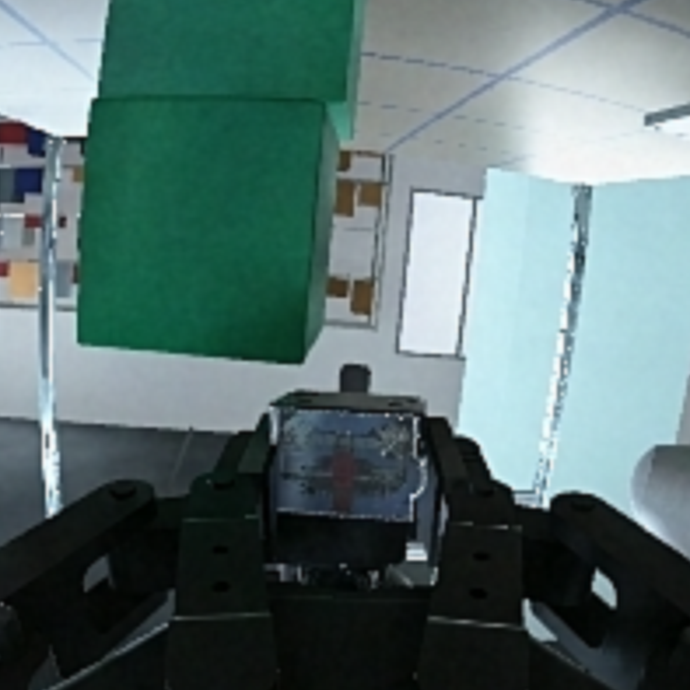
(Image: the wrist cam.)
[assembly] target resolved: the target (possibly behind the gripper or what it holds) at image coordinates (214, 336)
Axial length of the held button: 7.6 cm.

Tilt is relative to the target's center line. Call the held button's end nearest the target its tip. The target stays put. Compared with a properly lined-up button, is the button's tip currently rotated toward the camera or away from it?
The tip is rotated 7° away from the camera.

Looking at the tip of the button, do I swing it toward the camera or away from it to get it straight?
Toward

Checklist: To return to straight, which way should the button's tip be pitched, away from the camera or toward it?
The tip should be pitched 7° toward the camera.

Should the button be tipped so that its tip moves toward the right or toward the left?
Its tip should move toward the right.

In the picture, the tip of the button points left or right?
left

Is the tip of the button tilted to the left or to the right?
The tip is tilted to the left.

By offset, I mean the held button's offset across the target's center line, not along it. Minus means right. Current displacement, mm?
-33 mm
